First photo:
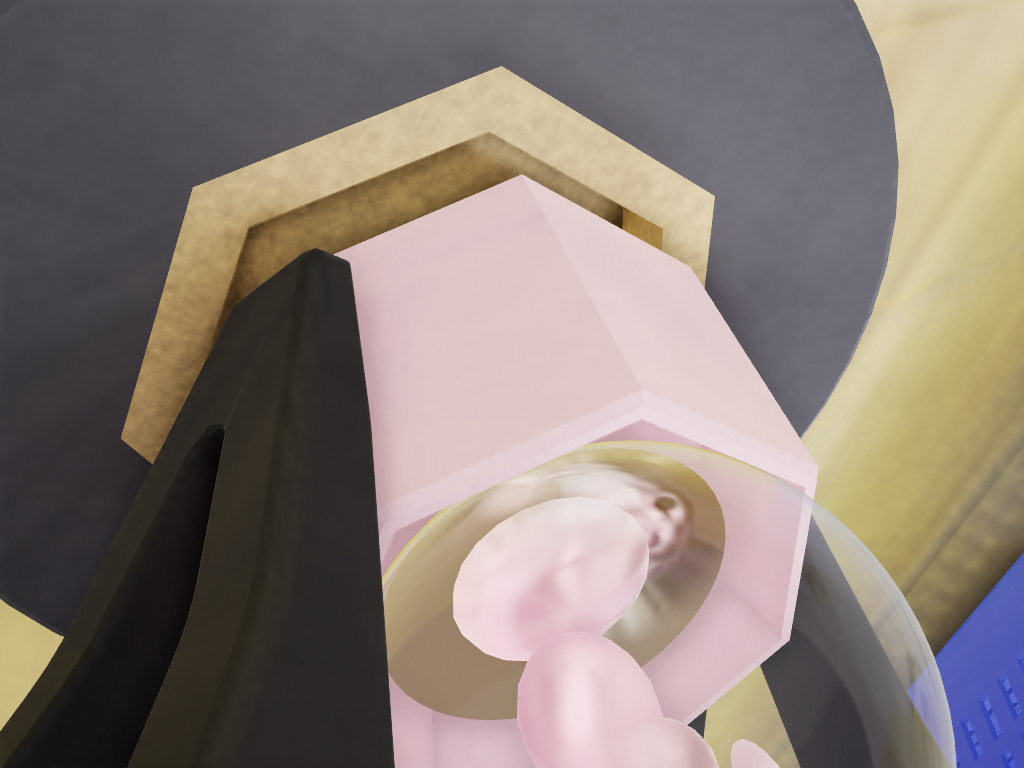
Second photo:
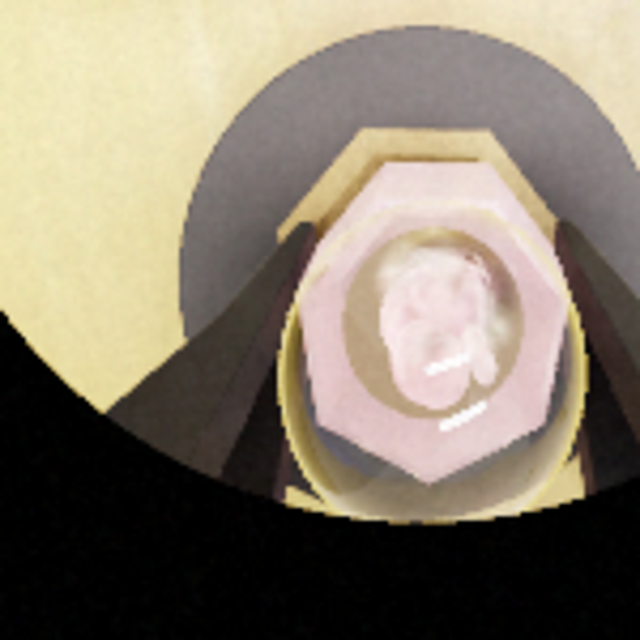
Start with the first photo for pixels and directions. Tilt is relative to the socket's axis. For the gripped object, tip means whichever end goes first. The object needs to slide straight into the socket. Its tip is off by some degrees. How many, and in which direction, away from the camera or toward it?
3 degrees, away from the camera.
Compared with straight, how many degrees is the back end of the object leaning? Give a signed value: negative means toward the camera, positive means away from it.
-3°
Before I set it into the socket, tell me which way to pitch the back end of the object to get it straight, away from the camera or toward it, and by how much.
Away from the camera by 3°
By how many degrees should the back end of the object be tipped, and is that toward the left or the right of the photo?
2°, toward the left.
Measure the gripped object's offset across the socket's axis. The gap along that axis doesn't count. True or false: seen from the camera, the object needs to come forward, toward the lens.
True
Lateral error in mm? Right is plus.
1.4 mm
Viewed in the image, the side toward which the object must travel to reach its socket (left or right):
Left
